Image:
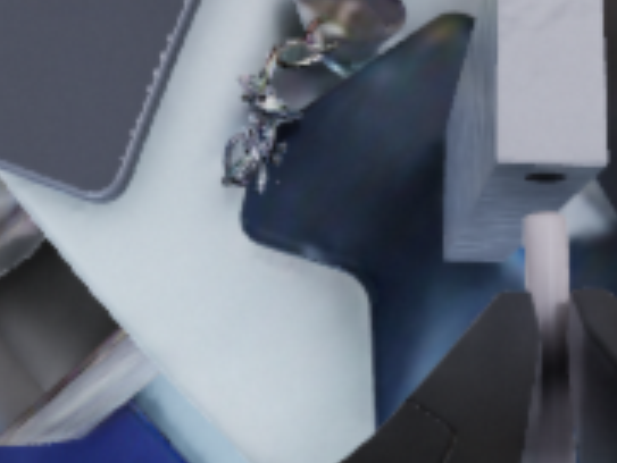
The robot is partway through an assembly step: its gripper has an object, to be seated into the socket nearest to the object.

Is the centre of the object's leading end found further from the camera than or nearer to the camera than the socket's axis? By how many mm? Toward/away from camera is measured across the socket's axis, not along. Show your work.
Leading end at (545, 216), socket at (546, 177)
Gap along the axis ≈ 6.3 mm
Pushed straight in, it lands at (544, 169)
Its miss has a component of 8.3 px nearer to the camera
Scale that way ≈ 1.64 px/mm
Offset = 8.3 / 1.64 = 5.1 mm
Answer: nearer, 5.1 mm
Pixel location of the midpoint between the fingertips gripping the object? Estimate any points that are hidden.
(543, 330)
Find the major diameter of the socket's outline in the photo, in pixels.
45 px
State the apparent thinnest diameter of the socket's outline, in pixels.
10 px
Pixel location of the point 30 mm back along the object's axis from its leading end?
(551, 448)
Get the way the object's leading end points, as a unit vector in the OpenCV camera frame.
[-0.01, -0.92, 0.40]
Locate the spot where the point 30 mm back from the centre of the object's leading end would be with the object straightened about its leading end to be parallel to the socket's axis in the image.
(544, 447)
